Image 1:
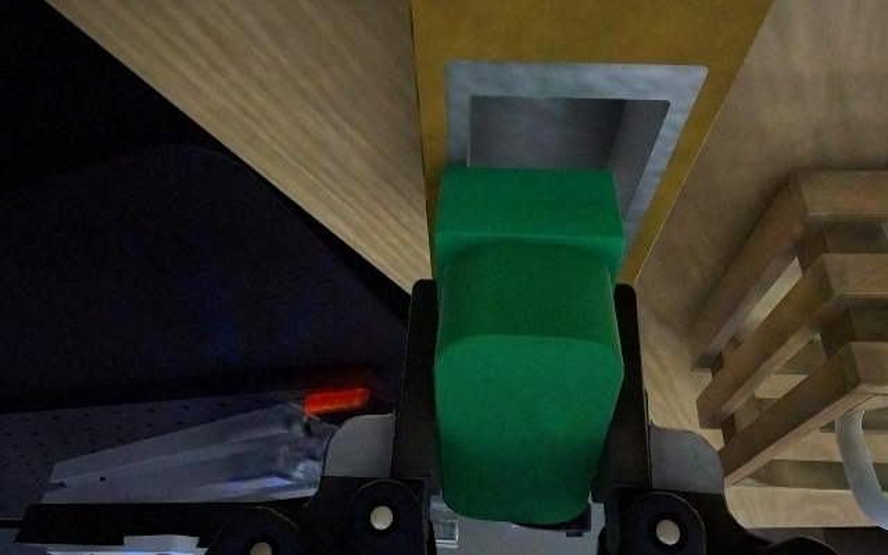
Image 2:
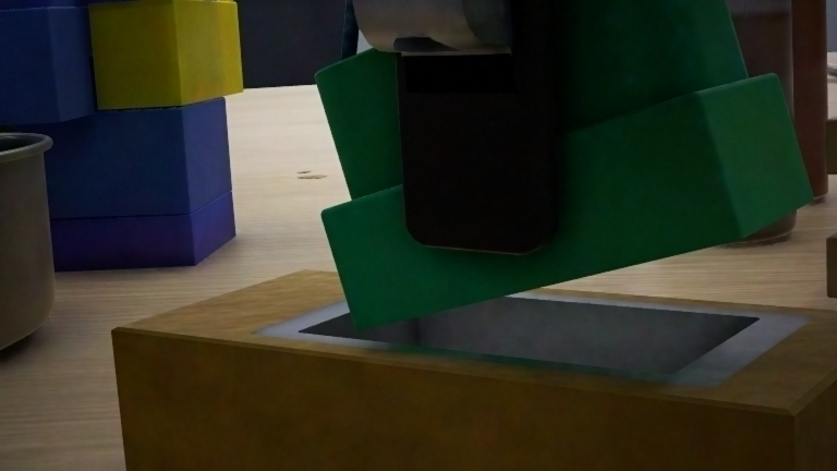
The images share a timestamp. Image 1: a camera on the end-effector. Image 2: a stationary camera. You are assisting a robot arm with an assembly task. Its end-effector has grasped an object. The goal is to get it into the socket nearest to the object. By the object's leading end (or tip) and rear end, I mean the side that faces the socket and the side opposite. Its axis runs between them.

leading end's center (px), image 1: (518, 288)
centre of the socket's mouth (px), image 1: (545, 213)
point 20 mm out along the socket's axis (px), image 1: (547, 298)
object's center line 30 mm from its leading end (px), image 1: (519, 405)
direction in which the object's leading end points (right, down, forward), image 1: [0.08, -0.71, 0.70]
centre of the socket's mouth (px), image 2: (522, 325)
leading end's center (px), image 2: (578, 267)
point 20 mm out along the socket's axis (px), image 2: (515, 198)
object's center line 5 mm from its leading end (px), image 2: (568, 234)
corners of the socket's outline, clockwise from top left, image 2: (295, 332), (413, 288), (761, 317), (672, 375)
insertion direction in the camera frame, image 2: [0.07, 0.98, 0.17]
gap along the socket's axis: 11 mm
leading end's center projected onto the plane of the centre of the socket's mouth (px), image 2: (581, 339)
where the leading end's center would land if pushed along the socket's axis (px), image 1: (518, 245)

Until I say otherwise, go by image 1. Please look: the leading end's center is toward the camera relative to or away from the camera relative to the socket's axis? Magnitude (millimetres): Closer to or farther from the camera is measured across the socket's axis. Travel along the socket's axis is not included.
away, 12 mm

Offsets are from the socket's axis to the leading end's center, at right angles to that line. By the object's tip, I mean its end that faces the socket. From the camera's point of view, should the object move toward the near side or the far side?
Toward the near side.

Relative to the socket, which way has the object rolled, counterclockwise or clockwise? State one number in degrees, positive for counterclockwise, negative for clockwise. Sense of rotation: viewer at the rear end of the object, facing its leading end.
1

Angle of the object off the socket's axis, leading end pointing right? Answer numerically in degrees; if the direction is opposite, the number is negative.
-1

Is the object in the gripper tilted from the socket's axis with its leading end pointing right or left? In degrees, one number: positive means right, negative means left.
-1

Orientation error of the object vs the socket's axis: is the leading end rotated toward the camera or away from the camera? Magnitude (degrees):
away, 15°

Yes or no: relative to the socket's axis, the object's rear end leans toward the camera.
yes

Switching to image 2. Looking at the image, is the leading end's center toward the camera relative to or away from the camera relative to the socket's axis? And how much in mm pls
toward, 10 mm

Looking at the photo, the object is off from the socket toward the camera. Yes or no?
Yes
